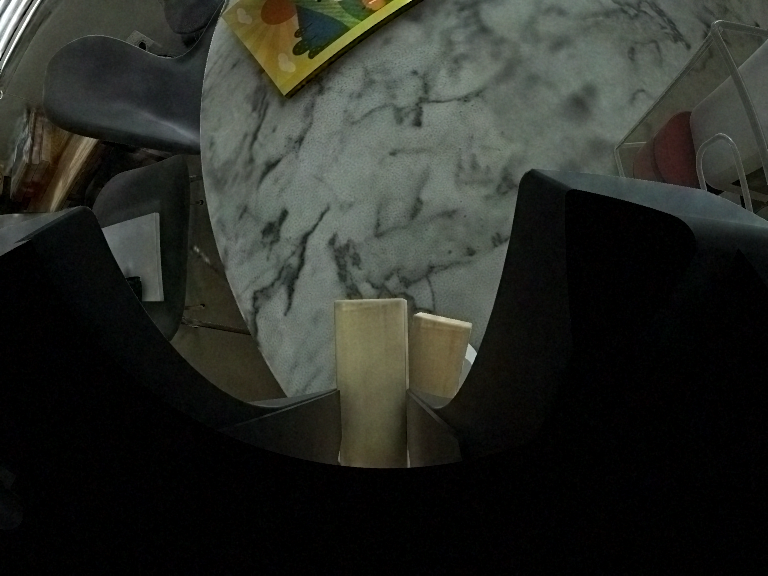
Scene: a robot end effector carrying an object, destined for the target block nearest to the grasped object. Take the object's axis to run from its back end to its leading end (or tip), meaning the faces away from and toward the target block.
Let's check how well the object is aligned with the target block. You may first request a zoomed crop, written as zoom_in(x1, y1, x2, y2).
zoom_in(240, 140, 630, 530)
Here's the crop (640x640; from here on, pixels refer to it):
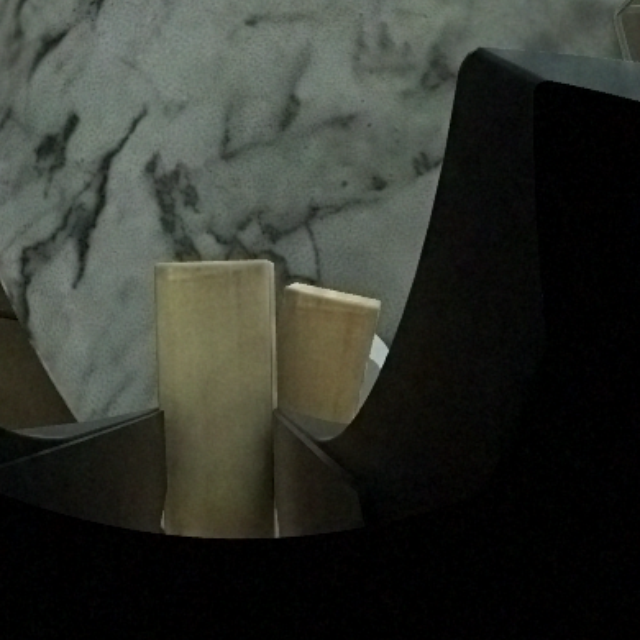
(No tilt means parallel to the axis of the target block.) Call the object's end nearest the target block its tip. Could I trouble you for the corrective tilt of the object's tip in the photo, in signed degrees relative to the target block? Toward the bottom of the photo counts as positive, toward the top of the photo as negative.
-5°
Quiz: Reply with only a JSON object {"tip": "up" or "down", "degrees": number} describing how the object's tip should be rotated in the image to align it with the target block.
{"tip": "up", "degrees": 5}
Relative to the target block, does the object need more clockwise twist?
Yes.
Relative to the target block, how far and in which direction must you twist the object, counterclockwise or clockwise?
Twist it 13° clockwise.
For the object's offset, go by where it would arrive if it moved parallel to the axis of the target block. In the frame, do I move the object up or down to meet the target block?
down
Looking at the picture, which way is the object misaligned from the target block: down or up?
Up
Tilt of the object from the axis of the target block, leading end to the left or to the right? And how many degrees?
Left, 9°
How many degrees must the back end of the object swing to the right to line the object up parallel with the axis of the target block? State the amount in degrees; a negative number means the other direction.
-9
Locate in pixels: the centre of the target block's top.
(300, 436)
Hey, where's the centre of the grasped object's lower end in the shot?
(225, 424)
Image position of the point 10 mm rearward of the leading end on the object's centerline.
(218, 435)
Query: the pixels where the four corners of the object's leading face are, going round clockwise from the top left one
(169, 264), (274, 261), (279, 568), (181, 564)
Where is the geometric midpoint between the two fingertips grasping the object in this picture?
(215, 424)
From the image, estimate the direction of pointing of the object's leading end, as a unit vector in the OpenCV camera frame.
[0.13, 0.07, 0.99]
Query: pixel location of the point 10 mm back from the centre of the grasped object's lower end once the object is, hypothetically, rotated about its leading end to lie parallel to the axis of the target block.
(211, 438)
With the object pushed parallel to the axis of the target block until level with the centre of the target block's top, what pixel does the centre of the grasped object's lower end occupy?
(247, 403)
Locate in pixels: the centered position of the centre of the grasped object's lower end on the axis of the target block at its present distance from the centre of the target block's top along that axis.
(284, 463)
